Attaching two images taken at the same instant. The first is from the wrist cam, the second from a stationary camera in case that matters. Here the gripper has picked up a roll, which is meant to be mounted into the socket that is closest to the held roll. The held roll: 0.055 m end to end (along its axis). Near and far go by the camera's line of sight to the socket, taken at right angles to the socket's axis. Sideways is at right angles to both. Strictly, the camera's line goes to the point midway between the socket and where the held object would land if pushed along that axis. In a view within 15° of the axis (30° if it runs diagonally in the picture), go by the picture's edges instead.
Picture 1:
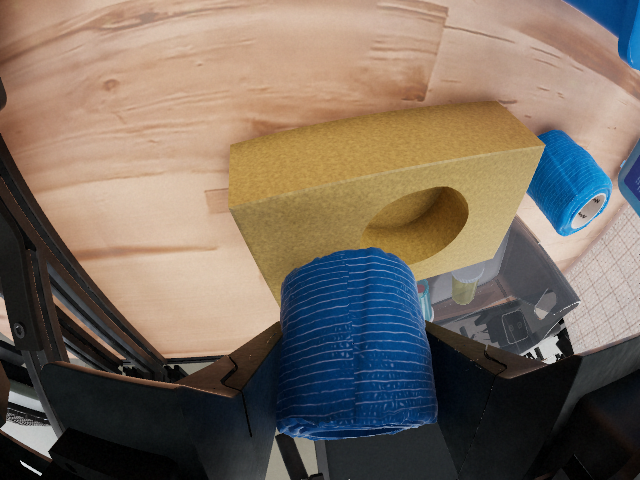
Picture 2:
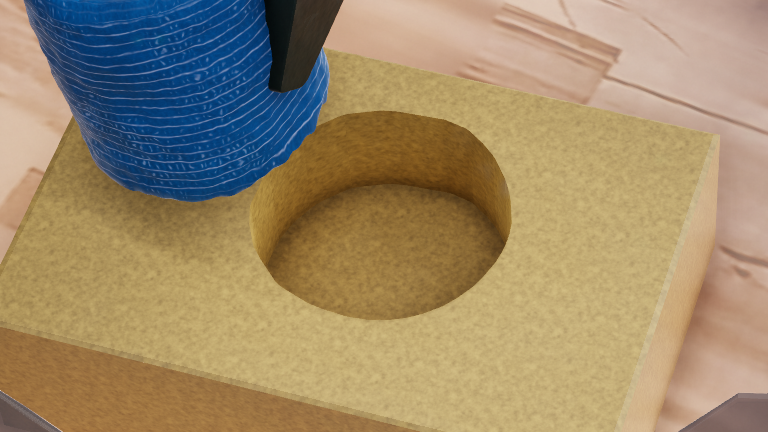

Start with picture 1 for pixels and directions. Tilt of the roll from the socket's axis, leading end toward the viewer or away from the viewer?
away
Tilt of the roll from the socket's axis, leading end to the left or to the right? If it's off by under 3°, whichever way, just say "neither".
right
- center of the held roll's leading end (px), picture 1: (347, 283)
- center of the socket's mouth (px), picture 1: (416, 232)
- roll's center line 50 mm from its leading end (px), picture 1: (356, 420)
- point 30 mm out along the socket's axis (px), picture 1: (444, 291)
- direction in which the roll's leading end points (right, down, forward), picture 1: [-0.01, -0.76, 0.65]
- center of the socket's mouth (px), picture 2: (380, 210)
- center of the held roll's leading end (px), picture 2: (210, 113)
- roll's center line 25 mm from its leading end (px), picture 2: (176, 24)
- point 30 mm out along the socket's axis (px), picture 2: (371, 117)
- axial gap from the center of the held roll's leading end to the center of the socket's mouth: 16.8 mm
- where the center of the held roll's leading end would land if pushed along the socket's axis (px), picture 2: (219, 165)
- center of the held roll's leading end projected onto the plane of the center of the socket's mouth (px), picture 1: (337, 248)
